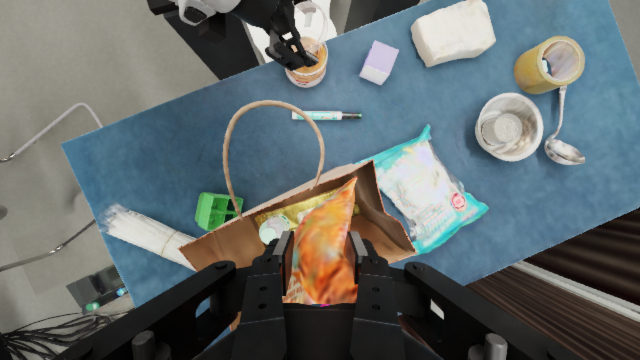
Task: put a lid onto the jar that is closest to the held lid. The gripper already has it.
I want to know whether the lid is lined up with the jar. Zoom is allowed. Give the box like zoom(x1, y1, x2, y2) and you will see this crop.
zoom(250, 0, 380, 130)
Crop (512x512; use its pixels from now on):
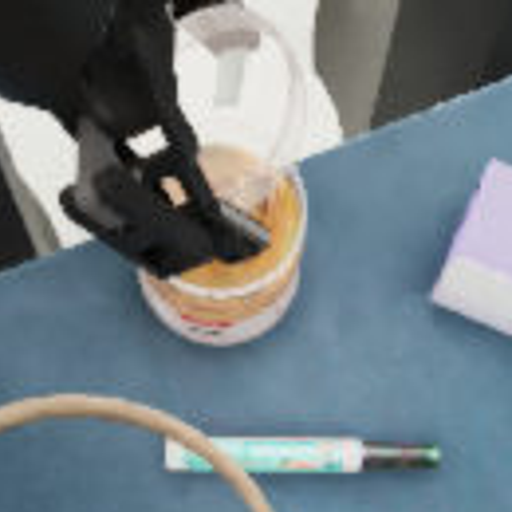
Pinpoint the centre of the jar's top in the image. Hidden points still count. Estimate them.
(218, 204)
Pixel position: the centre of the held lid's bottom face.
(218, 128)
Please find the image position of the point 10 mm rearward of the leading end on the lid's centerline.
(207, 115)
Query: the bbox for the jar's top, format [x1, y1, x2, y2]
[128, 115, 306, 293]
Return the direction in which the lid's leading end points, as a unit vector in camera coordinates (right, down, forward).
[0.41, -0.02, 0.91]
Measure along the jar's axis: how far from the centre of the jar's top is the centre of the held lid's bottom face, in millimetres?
Can't tell exactly at this size: roughly 1 to 50 mm. A closer look would settle it.
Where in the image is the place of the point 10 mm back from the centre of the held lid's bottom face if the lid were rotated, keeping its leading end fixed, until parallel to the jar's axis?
(218, 113)
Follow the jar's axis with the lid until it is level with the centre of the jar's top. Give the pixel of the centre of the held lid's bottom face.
(218, 158)
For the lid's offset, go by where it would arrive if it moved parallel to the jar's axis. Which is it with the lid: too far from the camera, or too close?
Too far from the camera, 21 mm.
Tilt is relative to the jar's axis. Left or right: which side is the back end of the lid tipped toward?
Left
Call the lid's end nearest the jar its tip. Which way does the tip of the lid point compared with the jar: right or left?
Right
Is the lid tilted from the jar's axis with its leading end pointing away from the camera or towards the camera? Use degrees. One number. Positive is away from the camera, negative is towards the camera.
0.6
